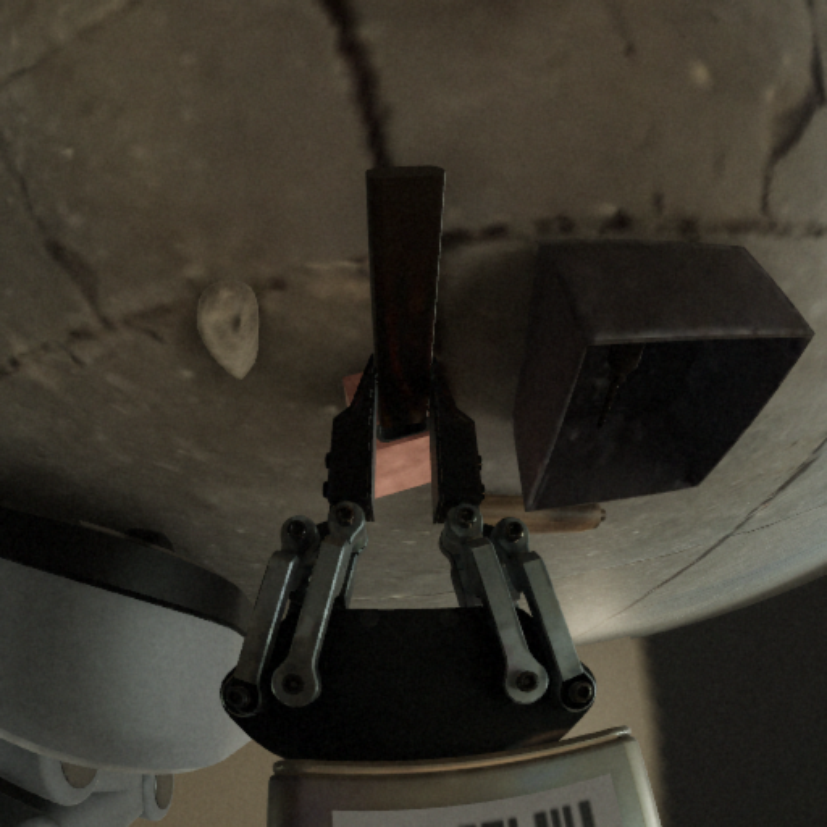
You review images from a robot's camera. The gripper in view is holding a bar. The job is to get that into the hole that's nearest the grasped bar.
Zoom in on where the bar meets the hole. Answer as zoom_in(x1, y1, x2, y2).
zoom_in(250, 290, 470, 510)
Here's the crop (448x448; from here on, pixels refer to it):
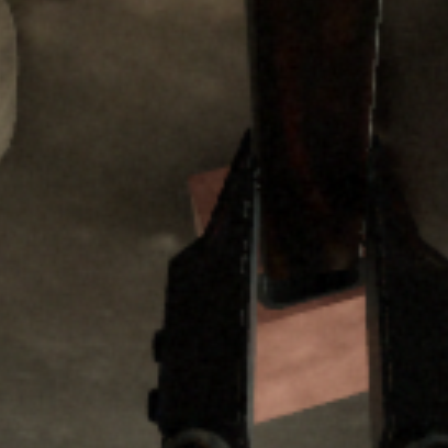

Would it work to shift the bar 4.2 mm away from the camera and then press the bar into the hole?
Not yet. Twist the bar 6.2° counterclockwise, as seen from its tail end. Then make that move, and slide it straight in.

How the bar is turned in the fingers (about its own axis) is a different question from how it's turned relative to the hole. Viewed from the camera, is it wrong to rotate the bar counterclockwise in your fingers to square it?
Yes
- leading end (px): [310, 258]
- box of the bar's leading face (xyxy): [260, 237, 360, 280]
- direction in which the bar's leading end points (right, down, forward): [-0.03, 0.61, 0.79]
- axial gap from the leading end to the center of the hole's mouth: 13.3 mm
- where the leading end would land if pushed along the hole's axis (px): [311, 295]
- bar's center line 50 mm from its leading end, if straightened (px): [308, 68]
